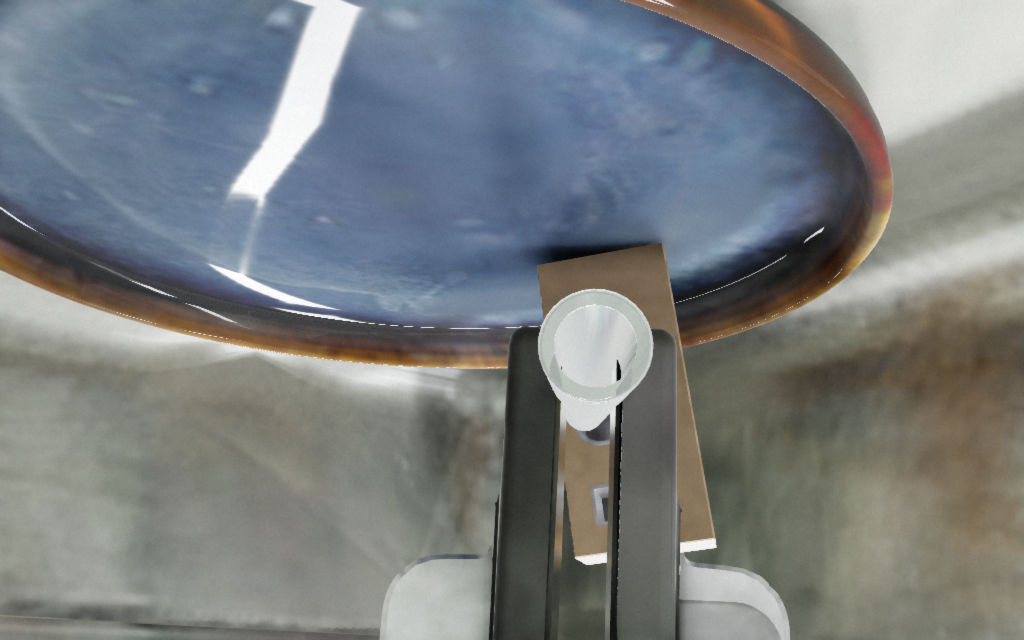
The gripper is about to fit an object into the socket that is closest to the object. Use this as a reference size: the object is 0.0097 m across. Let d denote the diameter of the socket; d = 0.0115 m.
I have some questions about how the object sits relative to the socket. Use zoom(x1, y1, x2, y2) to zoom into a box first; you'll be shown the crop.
zoom(530, 330, 670, 470)
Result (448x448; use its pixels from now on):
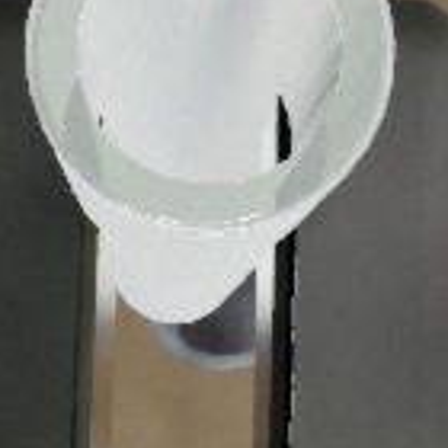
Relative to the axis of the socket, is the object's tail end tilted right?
yes
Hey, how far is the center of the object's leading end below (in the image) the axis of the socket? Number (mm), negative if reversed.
-0.2
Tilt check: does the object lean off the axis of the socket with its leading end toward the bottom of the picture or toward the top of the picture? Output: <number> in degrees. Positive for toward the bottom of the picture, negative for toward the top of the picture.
-11
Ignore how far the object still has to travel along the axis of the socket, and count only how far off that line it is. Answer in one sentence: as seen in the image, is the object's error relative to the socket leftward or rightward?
Its error is leftward.
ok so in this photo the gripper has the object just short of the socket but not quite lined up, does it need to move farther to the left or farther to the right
farther to the right
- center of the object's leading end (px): [174, 258]
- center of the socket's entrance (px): [224, 283]
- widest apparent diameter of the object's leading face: 130 px
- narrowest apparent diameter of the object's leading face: 127 px
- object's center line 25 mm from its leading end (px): [176, 246]
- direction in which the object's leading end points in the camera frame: [0.07, 0.12, 0.99]
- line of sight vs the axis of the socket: 14 degrees
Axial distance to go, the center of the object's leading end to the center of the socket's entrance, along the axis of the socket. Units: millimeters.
Hard to tell from nearly end-on: about 0 to 13 mm. A side view would help.
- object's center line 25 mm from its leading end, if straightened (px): [126, 179]
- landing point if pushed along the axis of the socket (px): [188, 281]
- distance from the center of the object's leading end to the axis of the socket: 2.9 mm
